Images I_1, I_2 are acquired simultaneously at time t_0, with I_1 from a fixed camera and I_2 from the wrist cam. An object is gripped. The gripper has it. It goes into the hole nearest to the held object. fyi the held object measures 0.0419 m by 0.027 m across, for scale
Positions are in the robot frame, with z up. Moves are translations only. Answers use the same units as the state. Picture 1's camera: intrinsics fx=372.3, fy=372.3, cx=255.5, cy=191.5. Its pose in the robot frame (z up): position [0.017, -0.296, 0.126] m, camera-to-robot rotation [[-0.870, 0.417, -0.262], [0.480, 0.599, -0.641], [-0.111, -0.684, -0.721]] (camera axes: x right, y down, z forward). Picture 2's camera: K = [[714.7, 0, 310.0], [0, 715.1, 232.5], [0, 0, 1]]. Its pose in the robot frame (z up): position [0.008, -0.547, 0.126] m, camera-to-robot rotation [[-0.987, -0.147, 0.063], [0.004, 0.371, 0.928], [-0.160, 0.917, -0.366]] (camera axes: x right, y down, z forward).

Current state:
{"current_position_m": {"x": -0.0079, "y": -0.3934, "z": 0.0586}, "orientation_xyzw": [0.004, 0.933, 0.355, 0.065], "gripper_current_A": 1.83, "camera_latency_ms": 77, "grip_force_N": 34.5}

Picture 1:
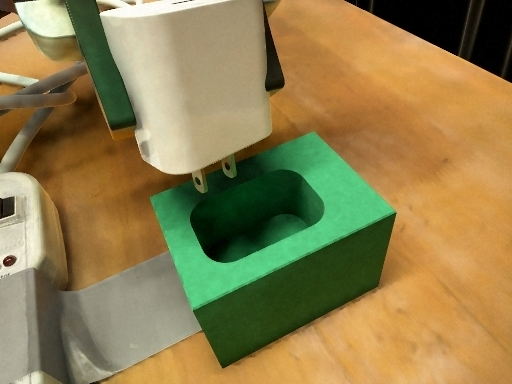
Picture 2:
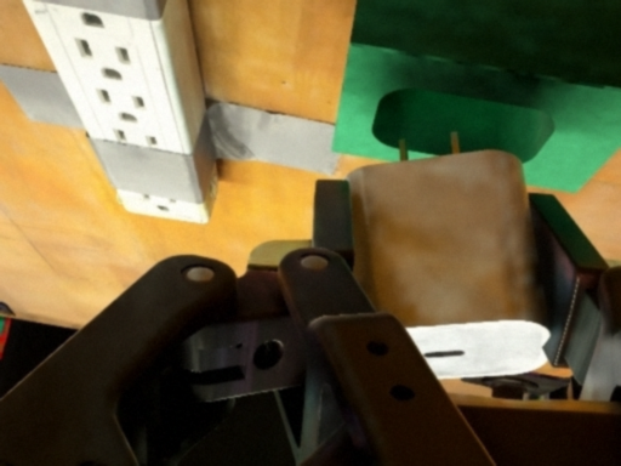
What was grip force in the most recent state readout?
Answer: 34.5 N

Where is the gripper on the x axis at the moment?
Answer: -0.0079 m

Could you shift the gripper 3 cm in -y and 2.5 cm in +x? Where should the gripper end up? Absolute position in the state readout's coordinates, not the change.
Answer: {"x": 0.0171, "y": -0.4234, "z": 0.0586}
